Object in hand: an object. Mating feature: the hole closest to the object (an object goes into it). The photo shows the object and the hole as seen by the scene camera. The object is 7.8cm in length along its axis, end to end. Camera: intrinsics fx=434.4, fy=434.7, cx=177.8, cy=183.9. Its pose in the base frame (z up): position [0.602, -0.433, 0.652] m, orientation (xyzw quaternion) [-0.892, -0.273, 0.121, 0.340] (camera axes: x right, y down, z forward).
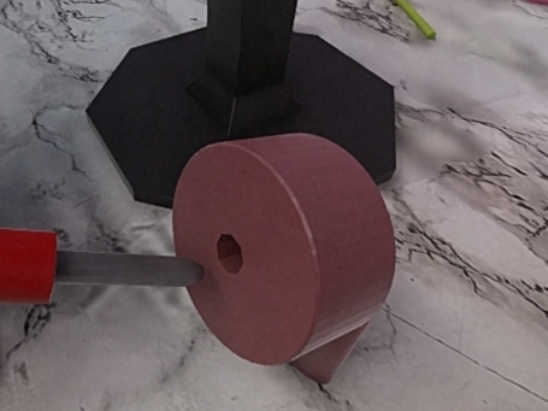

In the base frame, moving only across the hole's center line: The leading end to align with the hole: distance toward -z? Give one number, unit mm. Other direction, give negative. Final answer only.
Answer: -7

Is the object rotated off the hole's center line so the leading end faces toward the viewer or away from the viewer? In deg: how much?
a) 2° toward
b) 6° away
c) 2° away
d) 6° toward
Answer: d

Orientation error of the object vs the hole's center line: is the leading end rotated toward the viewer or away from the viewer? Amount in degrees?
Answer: 6° toward

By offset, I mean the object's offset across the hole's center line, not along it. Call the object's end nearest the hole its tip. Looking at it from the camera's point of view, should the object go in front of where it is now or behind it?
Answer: front

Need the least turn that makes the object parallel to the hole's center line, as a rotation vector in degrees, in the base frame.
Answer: [6, 3, 17]

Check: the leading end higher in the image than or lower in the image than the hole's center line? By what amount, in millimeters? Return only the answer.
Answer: 2 mm lower

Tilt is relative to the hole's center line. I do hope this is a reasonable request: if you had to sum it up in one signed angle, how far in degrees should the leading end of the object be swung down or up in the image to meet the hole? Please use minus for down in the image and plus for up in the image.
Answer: +17°

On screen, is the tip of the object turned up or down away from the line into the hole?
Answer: down

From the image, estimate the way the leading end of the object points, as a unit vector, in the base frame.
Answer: [0.67, 0.65, -0.35]

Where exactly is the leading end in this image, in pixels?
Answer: (202, 272)

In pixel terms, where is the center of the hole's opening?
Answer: (229, 253)

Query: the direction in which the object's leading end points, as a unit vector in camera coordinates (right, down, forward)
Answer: [0.93, 0.11, 0.35]

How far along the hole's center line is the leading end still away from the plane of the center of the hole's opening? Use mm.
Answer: 5 mm

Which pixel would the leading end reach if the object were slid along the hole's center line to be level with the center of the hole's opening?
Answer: (217, 267)

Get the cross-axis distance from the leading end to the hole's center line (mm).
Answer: 7
